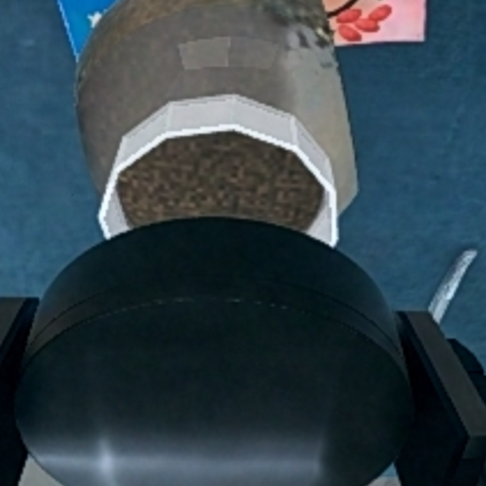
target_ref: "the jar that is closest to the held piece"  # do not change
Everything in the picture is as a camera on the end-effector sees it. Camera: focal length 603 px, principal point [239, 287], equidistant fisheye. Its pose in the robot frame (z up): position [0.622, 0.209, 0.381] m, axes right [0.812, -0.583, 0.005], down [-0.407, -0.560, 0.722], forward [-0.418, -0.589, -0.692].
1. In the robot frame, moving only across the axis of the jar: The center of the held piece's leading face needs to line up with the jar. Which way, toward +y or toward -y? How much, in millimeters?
-y, 6 mm
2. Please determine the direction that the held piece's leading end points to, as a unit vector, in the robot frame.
[-0.05, -0.05, -1.00]
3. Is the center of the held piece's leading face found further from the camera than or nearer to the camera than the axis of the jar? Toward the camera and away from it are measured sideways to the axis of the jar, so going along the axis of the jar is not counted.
nearer
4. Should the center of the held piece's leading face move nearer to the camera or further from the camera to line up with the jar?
further
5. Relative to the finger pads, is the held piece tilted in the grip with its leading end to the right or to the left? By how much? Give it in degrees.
right, 0.2 degrees
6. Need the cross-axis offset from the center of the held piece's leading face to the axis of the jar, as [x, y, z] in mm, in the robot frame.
[-4.8, -6.3, 0.0]
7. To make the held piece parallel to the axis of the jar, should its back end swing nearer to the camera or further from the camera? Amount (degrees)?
further, 3.9 degrees
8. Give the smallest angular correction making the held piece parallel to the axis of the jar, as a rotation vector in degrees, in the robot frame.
[3, -3, 0]
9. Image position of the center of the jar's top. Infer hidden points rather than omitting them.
[218, 228]
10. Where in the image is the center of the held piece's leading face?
[214, 364]
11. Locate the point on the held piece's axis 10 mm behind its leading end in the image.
[213, 409]
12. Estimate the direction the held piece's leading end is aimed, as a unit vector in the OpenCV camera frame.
[-0.02, -0.67, 0.74]
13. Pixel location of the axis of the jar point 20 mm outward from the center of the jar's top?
[217, 289]
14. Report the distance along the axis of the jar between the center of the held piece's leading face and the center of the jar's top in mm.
46 mm
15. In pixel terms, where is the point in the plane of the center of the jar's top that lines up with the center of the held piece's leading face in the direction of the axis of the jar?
[218, 203]
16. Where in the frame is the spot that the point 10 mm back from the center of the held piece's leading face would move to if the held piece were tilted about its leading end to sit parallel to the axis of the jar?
[212, 412]
